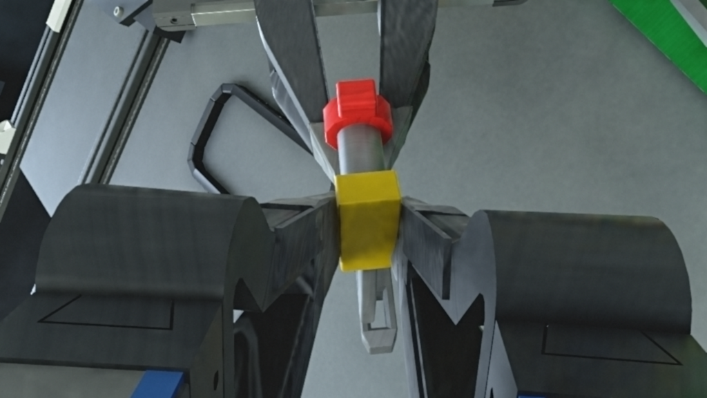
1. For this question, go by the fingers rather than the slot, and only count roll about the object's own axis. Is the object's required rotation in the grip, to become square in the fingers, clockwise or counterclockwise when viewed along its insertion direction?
Clockwise
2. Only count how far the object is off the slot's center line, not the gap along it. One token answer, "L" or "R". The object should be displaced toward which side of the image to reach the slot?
R
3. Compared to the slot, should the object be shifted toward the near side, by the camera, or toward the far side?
Toward the far side, 3.6 mm.
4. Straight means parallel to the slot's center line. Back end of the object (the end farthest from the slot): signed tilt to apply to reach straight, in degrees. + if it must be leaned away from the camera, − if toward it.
-13°
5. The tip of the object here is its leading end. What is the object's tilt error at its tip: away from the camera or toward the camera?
The tip is off by 13° toward the camera.
